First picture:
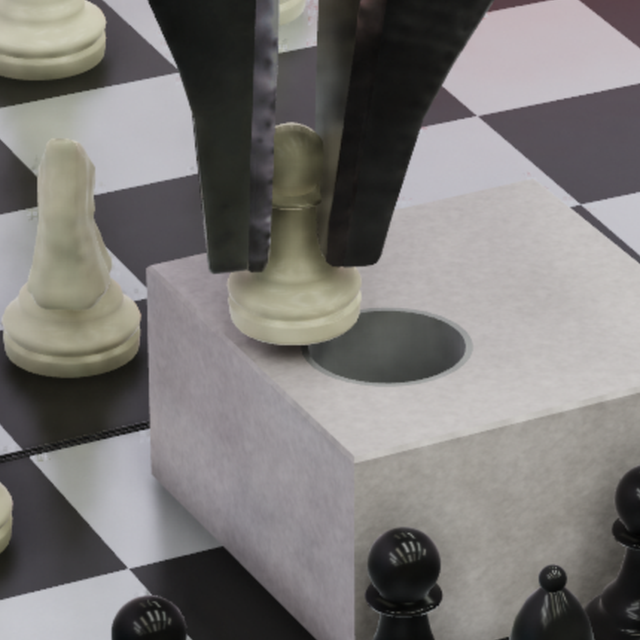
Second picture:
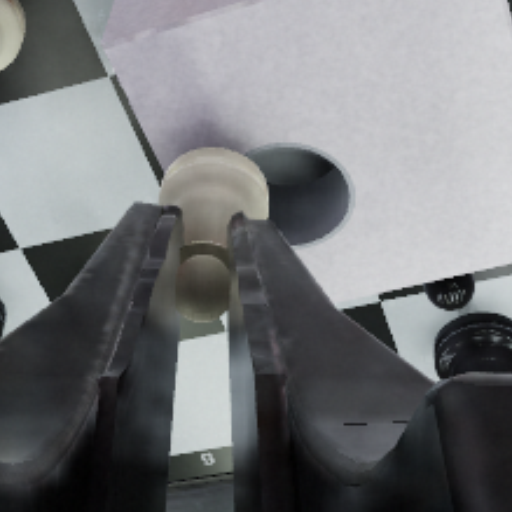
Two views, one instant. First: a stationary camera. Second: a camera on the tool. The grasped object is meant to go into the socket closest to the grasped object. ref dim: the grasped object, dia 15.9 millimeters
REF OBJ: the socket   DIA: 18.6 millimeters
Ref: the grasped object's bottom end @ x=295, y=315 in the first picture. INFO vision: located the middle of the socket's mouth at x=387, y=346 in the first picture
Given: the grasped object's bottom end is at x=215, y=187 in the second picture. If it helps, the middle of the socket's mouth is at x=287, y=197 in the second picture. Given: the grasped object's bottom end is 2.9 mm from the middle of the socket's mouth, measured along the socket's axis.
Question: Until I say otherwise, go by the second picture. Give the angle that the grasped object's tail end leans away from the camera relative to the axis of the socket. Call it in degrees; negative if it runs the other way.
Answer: 1
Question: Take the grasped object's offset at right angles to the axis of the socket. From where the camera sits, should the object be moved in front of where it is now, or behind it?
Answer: behind
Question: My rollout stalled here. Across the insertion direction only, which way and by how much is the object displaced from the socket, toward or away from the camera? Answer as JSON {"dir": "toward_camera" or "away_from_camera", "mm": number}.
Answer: {"dir": "toward_camera", "mm": 3.3}
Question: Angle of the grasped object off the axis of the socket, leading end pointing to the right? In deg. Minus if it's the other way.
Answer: 1
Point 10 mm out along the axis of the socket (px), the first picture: x=387, y=271
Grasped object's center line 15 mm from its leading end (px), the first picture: x=292, y=203
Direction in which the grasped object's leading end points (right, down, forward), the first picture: [0.00, 0.88, 0.47]
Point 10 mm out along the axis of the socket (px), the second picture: x=286, y=242
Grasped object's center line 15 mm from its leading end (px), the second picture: x=206, y=258
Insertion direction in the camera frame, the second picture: [0.06, -0.53, 0.85]
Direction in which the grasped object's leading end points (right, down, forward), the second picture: [0.07, -0.55, 0.83]
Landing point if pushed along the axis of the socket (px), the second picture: x=216, y=175
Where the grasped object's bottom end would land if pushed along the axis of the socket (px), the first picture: x=295, y=337
